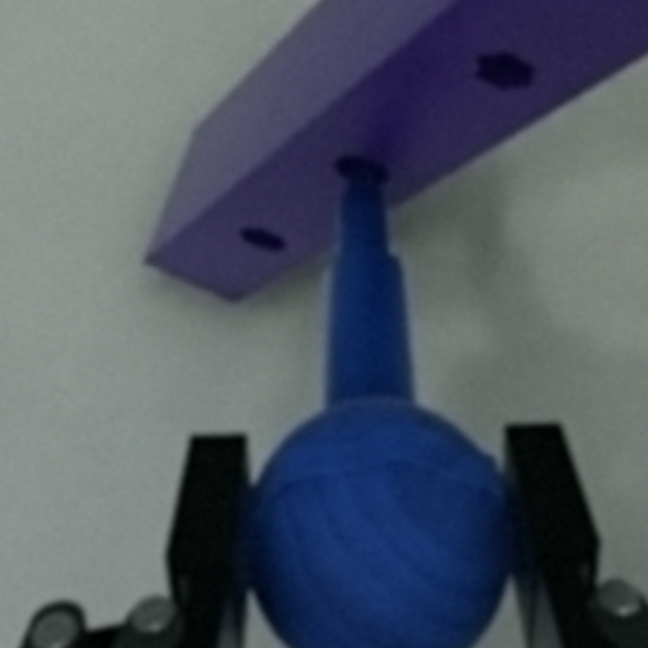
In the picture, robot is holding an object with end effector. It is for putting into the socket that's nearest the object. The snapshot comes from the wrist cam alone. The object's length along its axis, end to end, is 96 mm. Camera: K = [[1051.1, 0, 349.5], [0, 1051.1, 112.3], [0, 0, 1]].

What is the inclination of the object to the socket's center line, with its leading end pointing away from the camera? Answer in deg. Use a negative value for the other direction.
+28

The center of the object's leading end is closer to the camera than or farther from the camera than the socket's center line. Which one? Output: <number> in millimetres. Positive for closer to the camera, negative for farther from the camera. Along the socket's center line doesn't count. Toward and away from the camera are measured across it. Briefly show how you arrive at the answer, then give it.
Leading end at (361, 179), socket at (361, 170)
Gap along the axis ≈ 0.9 mm
Pushed straight in, it lands at (362, 175)
Its miss has a component of 3.9 px farther from the camera
Scale that way ≈ 2.57 px/mm
Offset = 3.9 / 2.57 = 1.5 mm
So: -1.5

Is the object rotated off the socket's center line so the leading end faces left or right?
Left
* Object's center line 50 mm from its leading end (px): (370, 369)
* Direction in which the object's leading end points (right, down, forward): [-0.02, -0.52, 0.85]
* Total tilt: 29°
